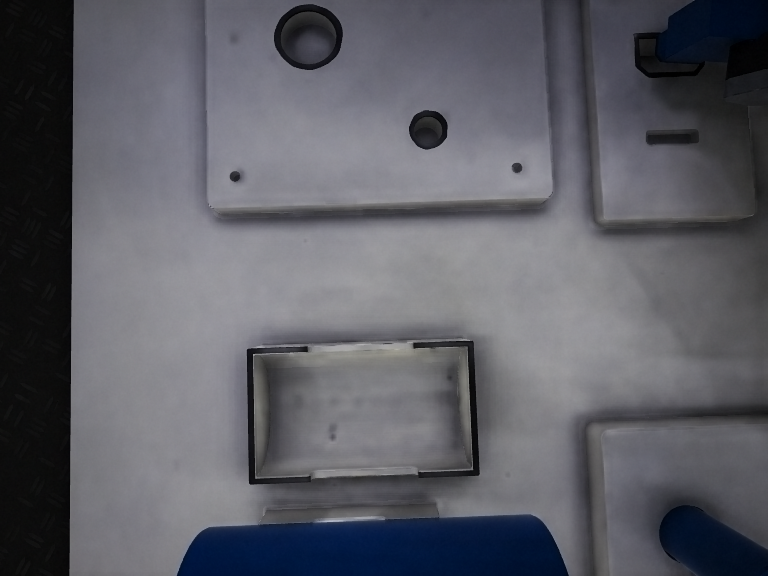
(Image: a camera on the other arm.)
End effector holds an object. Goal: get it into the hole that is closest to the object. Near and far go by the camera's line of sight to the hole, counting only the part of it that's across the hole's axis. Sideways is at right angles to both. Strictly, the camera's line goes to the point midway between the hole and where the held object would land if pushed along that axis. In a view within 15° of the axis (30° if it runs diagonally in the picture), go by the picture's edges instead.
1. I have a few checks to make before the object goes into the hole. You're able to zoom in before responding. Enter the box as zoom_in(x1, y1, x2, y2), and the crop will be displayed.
zoom_in(598, 0, 768, 170)
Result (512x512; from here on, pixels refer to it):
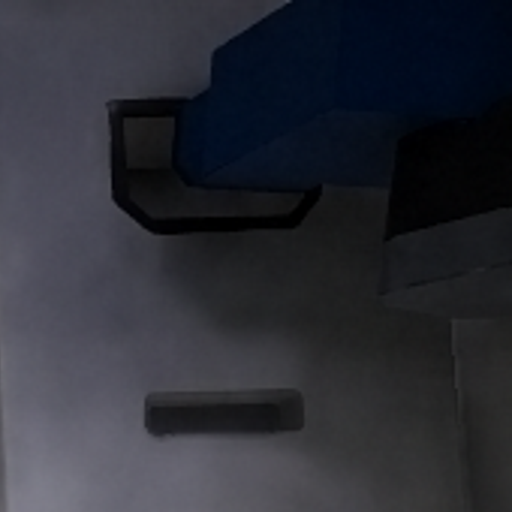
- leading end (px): x=246, y=151
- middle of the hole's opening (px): x=216, y=164
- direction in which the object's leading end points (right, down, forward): [-0.09, -0.12, 0.99]
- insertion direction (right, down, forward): [-0.01, 0.07, 1.00]
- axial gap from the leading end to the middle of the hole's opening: 4.6 mm
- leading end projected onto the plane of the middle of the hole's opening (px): x=221, y=174
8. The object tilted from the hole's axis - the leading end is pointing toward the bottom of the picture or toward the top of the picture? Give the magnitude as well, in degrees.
11° up
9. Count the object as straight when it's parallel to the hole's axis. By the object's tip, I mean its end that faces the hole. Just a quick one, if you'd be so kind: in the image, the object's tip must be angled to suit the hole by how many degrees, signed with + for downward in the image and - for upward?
+11°
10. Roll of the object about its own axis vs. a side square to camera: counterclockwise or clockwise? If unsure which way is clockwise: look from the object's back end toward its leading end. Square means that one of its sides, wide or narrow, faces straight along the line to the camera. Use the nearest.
clockwise
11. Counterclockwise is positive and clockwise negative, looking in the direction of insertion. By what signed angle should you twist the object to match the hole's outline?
+3°
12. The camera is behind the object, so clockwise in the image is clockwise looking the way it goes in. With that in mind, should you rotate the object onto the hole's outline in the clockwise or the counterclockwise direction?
Rotate it in the counterclockwise direction.
